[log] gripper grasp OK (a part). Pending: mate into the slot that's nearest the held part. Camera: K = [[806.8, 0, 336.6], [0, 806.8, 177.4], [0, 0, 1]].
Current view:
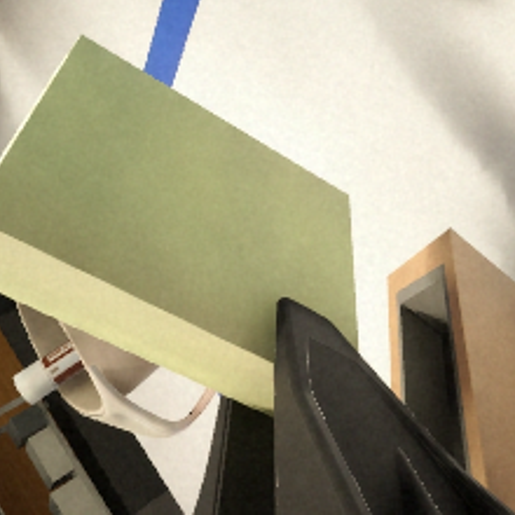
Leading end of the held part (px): (335, 299)
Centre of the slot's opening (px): (429, 391)
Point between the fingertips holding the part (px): (282, 334)
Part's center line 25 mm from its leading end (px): (247, 245)
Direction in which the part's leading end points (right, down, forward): [0.77, 0.53, 0.36]
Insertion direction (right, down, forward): [0.73, 0.59, 0.35]
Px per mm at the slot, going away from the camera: 2.4
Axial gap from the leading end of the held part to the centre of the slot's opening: 33.3 mm
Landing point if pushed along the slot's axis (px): (433, 371)
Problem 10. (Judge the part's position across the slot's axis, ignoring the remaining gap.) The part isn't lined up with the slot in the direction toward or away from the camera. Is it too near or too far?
Too far
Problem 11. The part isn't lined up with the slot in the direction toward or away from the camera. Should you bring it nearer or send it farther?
Nearer
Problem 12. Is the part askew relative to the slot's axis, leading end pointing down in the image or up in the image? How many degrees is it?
5 deg up
